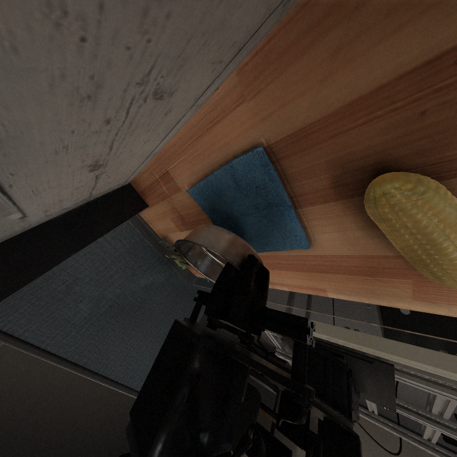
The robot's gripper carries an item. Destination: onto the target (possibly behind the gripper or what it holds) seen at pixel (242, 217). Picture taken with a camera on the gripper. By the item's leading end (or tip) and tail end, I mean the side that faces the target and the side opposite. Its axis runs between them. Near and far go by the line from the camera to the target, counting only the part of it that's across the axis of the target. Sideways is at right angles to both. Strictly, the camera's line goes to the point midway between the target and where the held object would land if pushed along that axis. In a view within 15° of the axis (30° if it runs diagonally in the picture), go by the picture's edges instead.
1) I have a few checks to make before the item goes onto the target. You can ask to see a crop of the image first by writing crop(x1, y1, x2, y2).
crop(150, 130, 360, 340)
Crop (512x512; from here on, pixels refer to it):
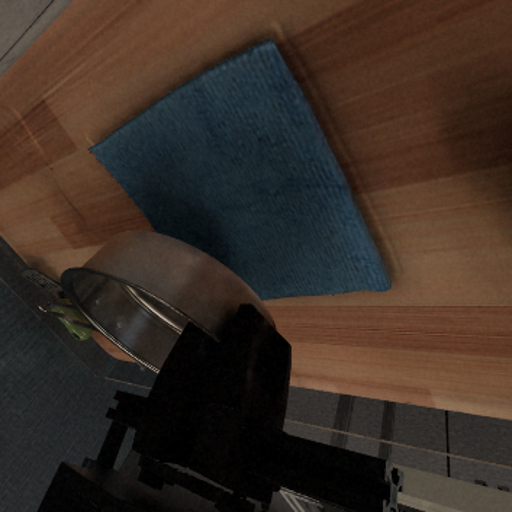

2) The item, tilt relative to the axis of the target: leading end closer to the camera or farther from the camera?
Closer

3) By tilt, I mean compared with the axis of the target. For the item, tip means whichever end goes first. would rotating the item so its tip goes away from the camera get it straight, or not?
yes

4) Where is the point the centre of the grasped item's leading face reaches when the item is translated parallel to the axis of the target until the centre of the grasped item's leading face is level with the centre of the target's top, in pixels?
(214, 256)

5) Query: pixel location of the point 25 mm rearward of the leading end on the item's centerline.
(160, 339)

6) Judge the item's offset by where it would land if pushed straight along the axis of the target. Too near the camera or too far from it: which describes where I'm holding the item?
Too far from it.

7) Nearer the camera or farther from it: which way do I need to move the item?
Nearer the camera.

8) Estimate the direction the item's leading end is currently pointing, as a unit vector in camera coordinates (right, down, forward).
[0.49, -0.70, 0.52]

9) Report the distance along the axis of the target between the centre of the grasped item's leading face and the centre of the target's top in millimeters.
28 mm

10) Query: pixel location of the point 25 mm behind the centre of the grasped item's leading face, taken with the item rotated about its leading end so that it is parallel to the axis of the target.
(162, 336)

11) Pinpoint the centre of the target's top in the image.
(226, 212)

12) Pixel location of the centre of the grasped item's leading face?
(189, 295)

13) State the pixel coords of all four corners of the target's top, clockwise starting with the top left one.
(87, 148), (267, 20), (395, 291), (206, 306)
